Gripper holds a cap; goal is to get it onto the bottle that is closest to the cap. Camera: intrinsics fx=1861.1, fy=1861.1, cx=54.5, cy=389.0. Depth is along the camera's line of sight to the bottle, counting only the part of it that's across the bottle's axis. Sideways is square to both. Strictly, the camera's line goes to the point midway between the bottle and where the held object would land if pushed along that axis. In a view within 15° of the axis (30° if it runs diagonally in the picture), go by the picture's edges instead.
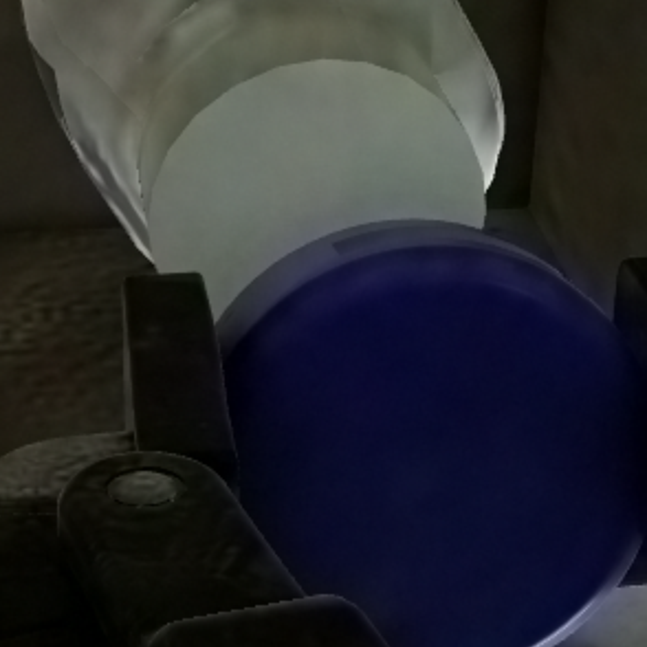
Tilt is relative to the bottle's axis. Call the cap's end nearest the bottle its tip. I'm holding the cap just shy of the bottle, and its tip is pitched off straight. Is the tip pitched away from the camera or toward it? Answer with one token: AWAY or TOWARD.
AWAY
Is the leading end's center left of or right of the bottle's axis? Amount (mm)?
0.4 mm right
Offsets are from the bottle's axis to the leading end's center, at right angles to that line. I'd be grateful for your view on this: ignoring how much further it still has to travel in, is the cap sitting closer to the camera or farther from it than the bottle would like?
farther
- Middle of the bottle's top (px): [317, 219]
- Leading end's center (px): [396, 424]
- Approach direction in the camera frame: [-0.02, -0.48, 0.88]
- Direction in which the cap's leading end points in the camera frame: [0.00, -0.26, 0.97]
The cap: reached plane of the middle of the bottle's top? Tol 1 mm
No
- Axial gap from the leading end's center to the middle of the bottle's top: 34.6 mm
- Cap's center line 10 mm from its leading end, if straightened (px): [417, 480]
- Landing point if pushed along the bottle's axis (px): [338, 267]
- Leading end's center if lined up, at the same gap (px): [372, 370]
